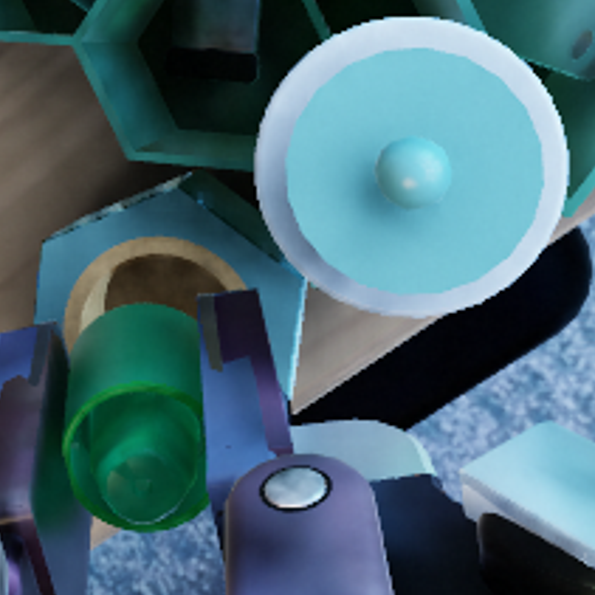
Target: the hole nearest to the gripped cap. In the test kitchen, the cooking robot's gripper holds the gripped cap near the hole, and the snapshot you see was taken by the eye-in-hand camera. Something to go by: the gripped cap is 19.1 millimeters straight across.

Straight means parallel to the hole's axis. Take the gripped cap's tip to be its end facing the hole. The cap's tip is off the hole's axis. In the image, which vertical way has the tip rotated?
Up
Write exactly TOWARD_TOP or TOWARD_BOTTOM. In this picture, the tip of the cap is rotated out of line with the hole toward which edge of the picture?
TOWARD_TOP
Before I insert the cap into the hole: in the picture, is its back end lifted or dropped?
Dropped
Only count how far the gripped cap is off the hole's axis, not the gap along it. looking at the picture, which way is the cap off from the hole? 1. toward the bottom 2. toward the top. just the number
1
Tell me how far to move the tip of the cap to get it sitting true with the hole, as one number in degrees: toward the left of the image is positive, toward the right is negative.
-9°
